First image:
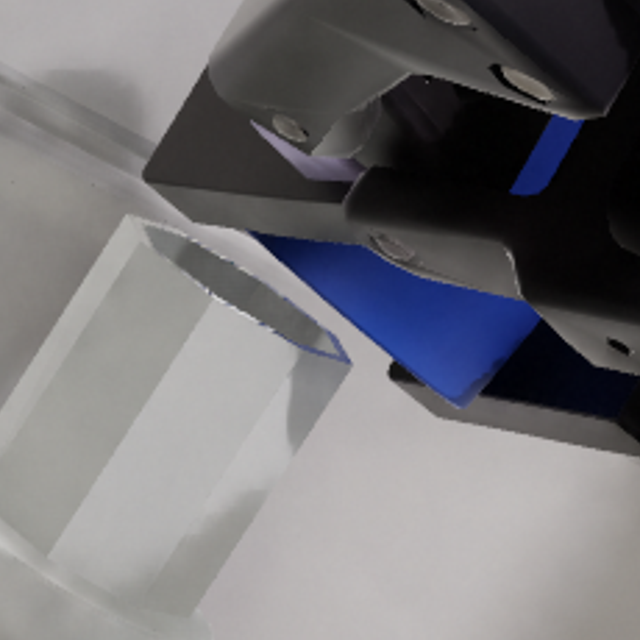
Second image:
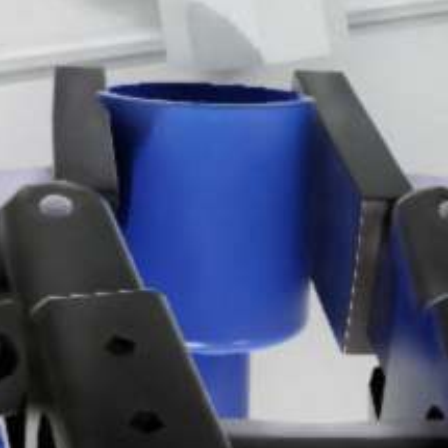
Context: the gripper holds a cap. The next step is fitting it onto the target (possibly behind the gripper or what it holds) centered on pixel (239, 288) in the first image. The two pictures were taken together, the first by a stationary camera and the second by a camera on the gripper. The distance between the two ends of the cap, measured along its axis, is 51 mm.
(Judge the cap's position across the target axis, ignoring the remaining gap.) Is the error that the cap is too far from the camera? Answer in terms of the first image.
Yes
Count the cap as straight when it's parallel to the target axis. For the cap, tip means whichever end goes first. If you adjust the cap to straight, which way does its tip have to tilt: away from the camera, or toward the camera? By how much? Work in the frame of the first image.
Away from the camera, 6 degrees
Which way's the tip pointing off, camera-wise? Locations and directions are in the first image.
Toward the camera.
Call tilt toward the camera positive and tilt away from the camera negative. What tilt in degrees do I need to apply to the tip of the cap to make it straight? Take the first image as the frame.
-6°
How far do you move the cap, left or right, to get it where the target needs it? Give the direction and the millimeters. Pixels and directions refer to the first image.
8.5 mm left
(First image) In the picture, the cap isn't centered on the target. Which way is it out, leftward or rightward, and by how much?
Rightward, 8.5 mm
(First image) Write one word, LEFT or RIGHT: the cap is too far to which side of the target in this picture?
RIGHT
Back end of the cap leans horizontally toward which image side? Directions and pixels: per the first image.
Right
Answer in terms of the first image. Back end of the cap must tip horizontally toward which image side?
Left
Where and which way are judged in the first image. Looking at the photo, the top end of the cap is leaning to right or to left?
right
